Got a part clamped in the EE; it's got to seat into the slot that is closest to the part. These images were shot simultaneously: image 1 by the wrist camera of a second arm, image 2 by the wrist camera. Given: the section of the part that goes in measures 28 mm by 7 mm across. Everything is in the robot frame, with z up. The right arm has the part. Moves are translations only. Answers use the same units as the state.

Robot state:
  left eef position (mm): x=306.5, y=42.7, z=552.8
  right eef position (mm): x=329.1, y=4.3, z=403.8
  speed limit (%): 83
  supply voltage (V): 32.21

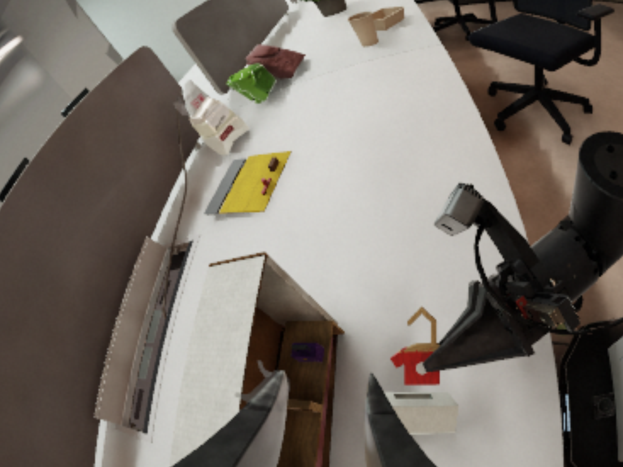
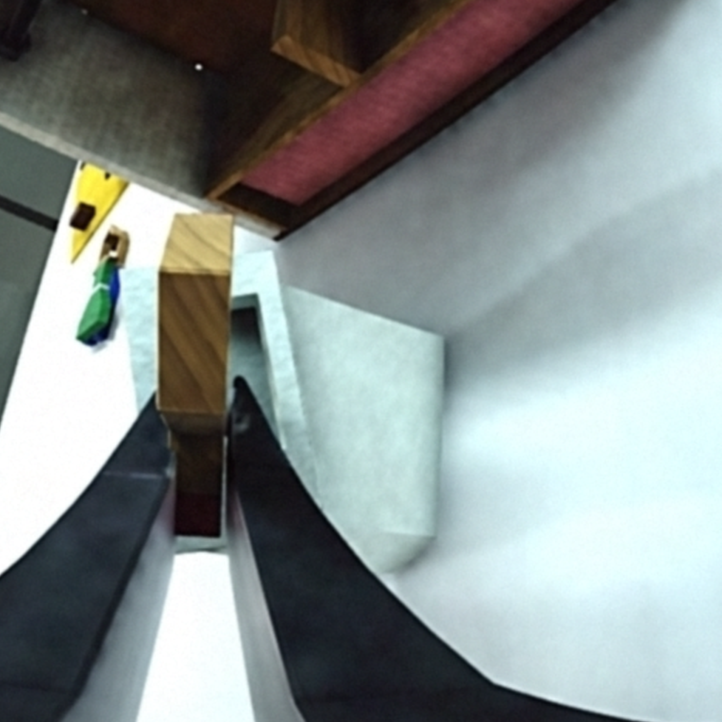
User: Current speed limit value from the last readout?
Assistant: 83%
